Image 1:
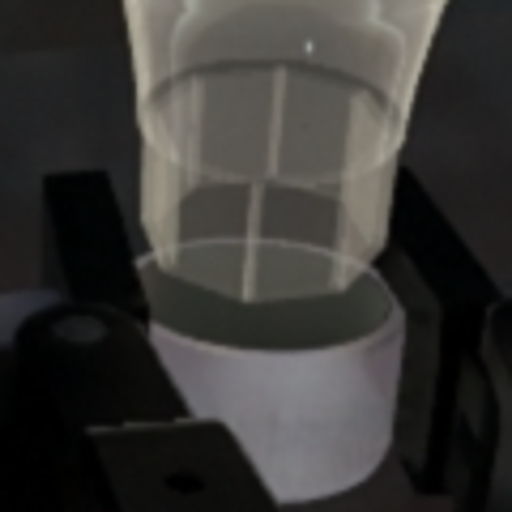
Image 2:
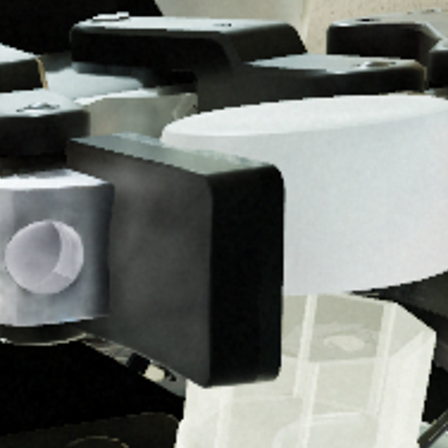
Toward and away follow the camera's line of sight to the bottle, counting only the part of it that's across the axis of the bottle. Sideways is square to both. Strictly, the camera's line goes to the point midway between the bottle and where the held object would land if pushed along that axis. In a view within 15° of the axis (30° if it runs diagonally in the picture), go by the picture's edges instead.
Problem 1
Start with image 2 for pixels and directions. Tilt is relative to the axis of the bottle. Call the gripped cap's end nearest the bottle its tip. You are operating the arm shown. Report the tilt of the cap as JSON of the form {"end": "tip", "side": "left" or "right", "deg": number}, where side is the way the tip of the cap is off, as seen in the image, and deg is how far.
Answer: {"end": "tip", "side": "right", "deg": 7}
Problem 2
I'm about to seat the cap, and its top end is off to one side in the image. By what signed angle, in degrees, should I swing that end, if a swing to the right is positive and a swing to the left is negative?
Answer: 7°
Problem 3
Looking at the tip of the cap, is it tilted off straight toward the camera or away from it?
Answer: Toward
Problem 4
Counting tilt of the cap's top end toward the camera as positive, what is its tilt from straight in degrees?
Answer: -8°
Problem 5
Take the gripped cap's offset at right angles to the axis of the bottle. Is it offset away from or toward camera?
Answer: Away
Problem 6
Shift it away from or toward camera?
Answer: Toward
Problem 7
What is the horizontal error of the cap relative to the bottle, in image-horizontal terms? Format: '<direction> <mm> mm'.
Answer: left 1.8 mm
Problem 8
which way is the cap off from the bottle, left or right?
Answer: left
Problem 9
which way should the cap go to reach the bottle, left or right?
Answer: right
